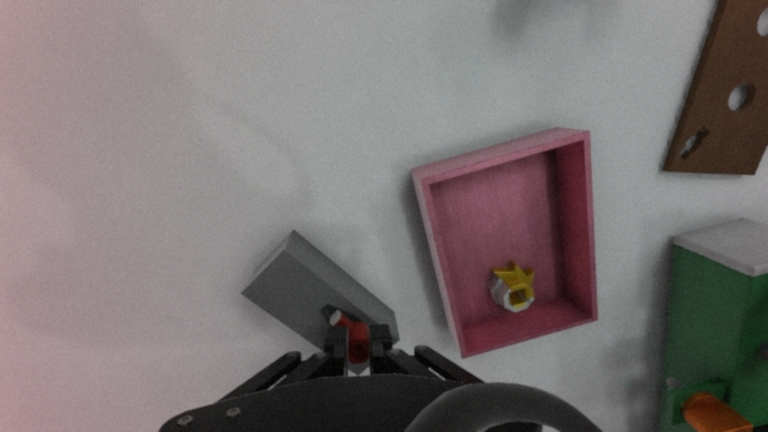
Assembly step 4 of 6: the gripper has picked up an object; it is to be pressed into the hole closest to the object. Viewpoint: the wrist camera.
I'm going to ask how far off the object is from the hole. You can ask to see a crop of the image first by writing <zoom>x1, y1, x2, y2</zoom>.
<zoom>300, 280, 420, 400</zoom>
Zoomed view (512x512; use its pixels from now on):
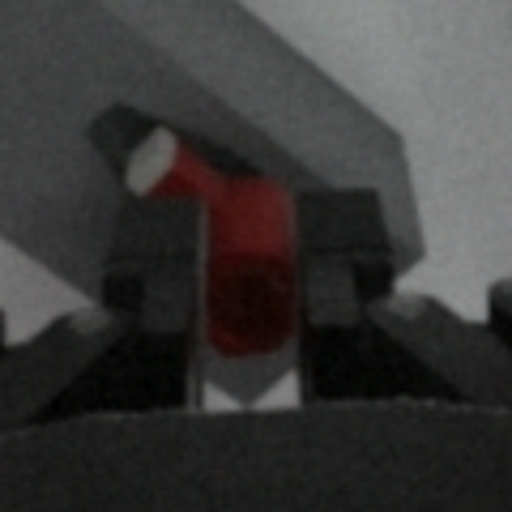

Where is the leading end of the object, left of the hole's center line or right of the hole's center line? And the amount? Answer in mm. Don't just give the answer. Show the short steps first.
Leading end at (217, 201), hole at (174, 173)
Gap along the axis ≈ 4.4 mm
Pushed straight in, it lands at (217, 176)
Its miss has a component of 43.1 px right
Scale that way ≈ 8.88 px/mm
Offset = 43.1 / 8.88 = 4.9 mm
=> Right, 4.9 mm

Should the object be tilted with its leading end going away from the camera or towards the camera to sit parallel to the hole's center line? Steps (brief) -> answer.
Leading end at (217, 201)
10 mm back along its center line: (215, 252)
If it were straight, that would be at (216, 264)
The difference has a component of 11.4 px towards the camera
At about 7.93 px/mm, that's 11.4 / 7.93 = 1.4 mm
Its back end leans asin(1.4 / 10) = 8° that way, so its leading end points away from the camera
=> Towards

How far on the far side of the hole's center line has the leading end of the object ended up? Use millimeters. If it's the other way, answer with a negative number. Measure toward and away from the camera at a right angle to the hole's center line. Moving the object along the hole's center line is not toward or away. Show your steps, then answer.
Leading end at (217, 201), hole at (174, 173)
Gap along the axis ≈ 4.4 mm
Pushed straight in, it lands at (217, 176)
Its miss has a component of 2.8 px away from the camera
Scale that way ≈ 7.42 px/mm
Offset = 2.8 / 7.42 = 0.4 mm
=> 0.4
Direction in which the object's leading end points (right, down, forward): [-0.08, -0.19, 0.98]
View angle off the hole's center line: 37°
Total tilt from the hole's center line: 8°
